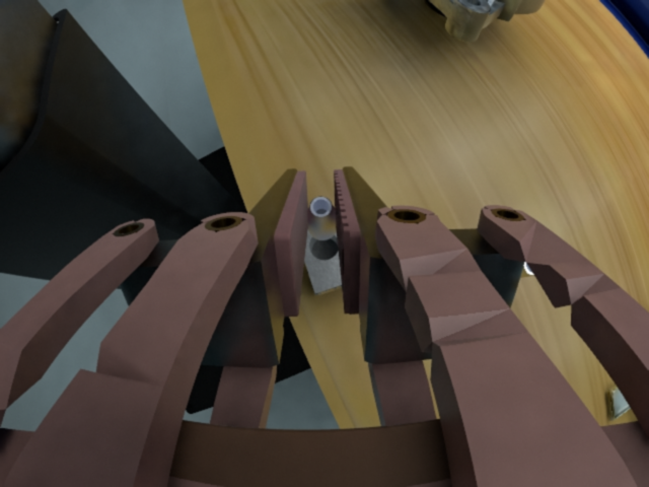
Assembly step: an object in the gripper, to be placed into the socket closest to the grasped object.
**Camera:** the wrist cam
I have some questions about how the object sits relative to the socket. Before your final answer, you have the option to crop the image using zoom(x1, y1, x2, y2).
zoom(270, 200, 380, 310)
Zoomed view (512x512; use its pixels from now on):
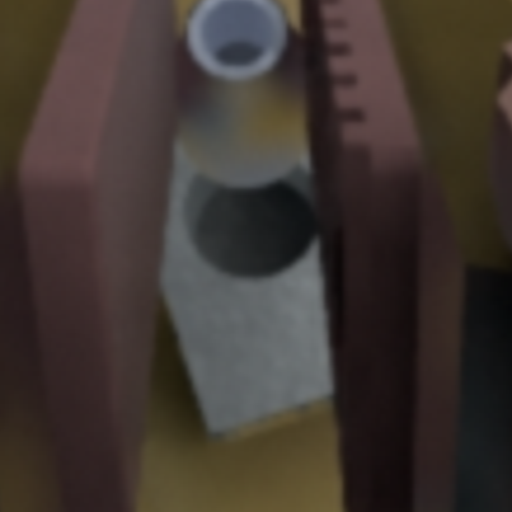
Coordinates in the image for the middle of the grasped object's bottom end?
(245, 122)
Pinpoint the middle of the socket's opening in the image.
(252, 210)
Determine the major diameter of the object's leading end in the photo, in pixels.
137 px
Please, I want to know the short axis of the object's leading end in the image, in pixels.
131 px
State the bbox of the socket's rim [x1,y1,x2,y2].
[184, 144, 320, 278]
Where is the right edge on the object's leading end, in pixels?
(314, 121)
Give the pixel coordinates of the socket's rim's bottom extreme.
(252, 279)
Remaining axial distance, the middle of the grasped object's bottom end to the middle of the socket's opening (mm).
Can't tell exactly from nearly end-on: probably 12 to 27 mm. A side view would settle it.
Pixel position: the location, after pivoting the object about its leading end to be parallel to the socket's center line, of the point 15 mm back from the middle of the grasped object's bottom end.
(237, 73)
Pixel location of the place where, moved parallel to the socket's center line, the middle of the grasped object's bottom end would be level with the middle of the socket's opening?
(253, 172)
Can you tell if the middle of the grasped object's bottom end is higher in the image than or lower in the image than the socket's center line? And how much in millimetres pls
Higher, 3.9 mm
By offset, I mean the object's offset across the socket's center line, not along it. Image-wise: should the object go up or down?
Down
